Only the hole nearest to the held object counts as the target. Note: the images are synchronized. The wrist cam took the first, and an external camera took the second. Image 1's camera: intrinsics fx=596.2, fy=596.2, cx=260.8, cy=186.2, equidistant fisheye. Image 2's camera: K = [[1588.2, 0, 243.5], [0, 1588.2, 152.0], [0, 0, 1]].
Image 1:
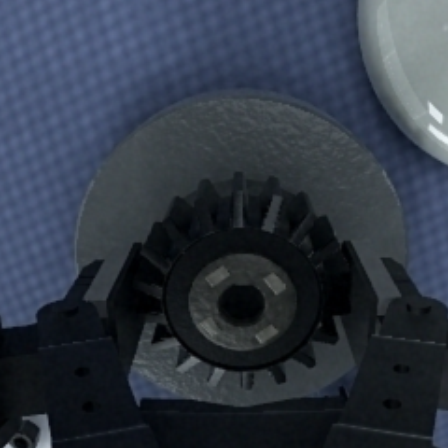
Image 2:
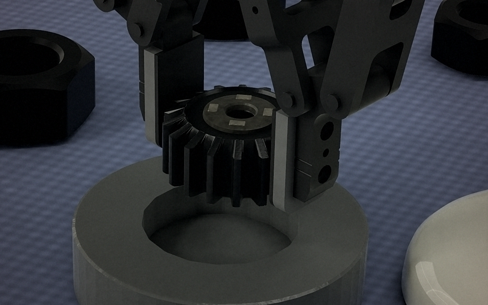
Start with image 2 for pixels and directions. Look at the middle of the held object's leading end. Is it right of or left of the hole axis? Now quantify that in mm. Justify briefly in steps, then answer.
Leading end at (238,168), hole at (220,221)
Gap along the axis ≈ 18.1 mm
Pushed straight in, it lands at (237,214)
Its miss has a component of 16.0 px right
Scale that way ≈ 2.9 px/mm
Offset = 16.0 / 2.9 = 5.5 mm
Final answer: 5.5 mm right
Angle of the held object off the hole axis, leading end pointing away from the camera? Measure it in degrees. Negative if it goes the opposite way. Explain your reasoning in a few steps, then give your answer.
Leading end at (238,168)
20 mm back along its center line: (240,117)
If it were straight, that would be at (240,117)
The difference has a component of 0.3 px closer to the camera
At about 1.41 px/mm, that's 0.3 / 1.41 = 0.2 mm
Its tail end leans asin(0.2 / 20) = 1° that way, so its leading end points farther from the camera
Final answer: 1
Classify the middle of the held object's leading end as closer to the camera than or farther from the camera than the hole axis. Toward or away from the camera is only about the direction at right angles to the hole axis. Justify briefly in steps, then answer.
Image 2: leading end at (238,168), hole at (220,221)
Image 1: leading end at (242,267), hole at (241,267)
Let g be the gap along the axis, d the offset away from image 2's camera, and s the offset to the right in image 2
s ≈ 5.5 mm
In image 2 it looks 17.9 mm out along the axis: 0.85 g + 0.53 d = 17.9
In image 1 it looks -0.1 mm out along the axis: 0.37 g - 0.66 d - 0.66 s = -0.1
Solving: g = 18.1 mm, d = 4.8 mm
Final answer: farther
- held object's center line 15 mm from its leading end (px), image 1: (242,291)
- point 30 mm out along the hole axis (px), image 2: (223,144)
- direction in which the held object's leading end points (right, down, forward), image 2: [-0.03, 0.87, 0.50]
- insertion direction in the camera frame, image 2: [-0.03, 0.87, 0.49]
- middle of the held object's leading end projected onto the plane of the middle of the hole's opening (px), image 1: (243,244)
